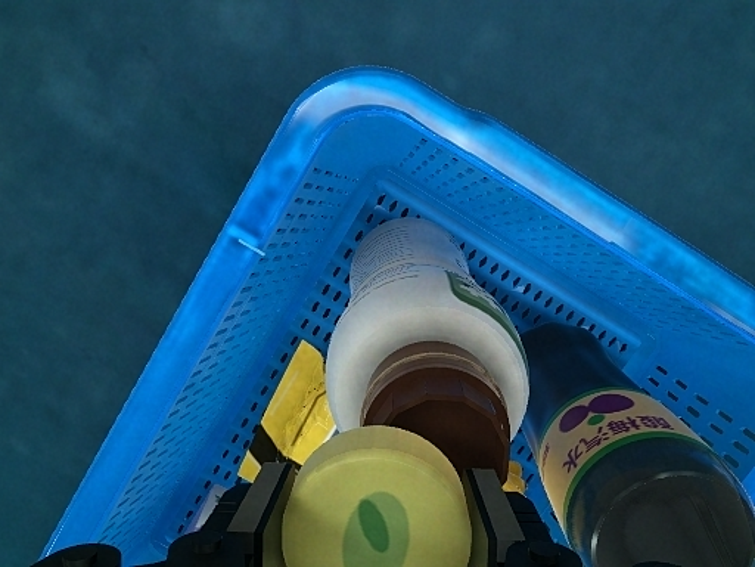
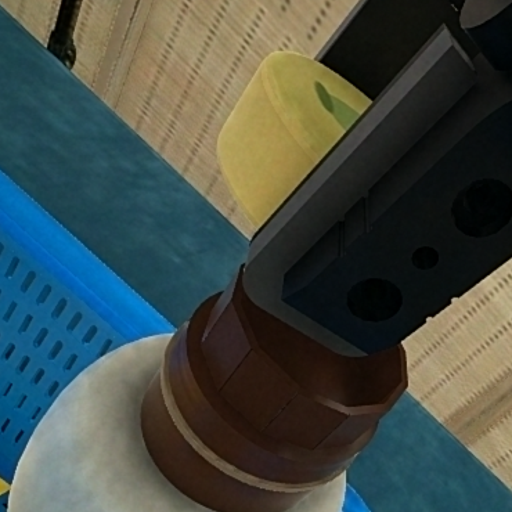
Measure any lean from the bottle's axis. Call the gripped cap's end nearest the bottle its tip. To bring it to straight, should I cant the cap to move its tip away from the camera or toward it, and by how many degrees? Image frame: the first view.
Tip toward the camera, 3.5°
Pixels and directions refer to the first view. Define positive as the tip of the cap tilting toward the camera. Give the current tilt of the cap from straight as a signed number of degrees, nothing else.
-3.5
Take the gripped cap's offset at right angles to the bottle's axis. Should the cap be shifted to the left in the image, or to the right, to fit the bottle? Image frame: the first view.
It should be shifted to the right.
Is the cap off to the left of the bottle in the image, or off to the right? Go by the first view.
It's off to the left.
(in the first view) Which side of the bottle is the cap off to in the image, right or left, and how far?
Left, 15.4 mm
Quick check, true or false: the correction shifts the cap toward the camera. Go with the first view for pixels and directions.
True
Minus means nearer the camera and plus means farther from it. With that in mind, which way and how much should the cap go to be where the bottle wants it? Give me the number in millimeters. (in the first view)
-5.6 mm
